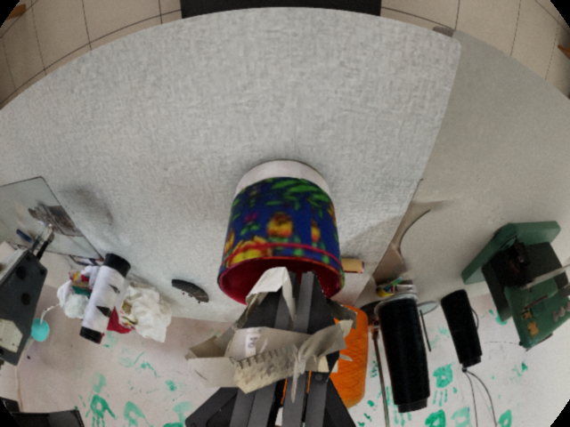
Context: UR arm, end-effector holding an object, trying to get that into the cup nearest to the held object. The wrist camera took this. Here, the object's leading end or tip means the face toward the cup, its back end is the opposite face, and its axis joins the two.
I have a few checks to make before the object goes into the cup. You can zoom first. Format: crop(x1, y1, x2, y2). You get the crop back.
crop(180, 120, 470, 410)
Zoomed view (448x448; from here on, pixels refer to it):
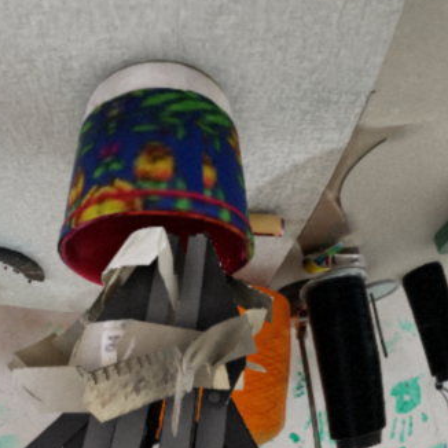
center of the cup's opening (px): (155, 259)
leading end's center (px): (177, 283)
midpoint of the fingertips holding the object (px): (186, 253)
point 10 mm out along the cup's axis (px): (155, 282)
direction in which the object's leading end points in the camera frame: [0.02, -0.65, 0.76]
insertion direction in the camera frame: [0.00, -0.72, 0.69]
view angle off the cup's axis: 64 degrees
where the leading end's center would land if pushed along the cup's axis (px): (176, 244)
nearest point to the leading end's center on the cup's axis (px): (155, 295)
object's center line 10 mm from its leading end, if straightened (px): (177, 309)
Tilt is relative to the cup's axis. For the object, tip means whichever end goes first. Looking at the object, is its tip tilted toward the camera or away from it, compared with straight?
away
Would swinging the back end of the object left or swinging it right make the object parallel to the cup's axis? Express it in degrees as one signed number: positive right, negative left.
1
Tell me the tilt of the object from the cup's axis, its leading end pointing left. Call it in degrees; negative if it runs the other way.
-1
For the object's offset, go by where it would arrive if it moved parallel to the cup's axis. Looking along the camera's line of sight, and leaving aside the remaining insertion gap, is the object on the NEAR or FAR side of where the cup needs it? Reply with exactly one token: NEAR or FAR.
NEAR
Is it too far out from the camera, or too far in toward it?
Too far in toward the camera, 13 mm.
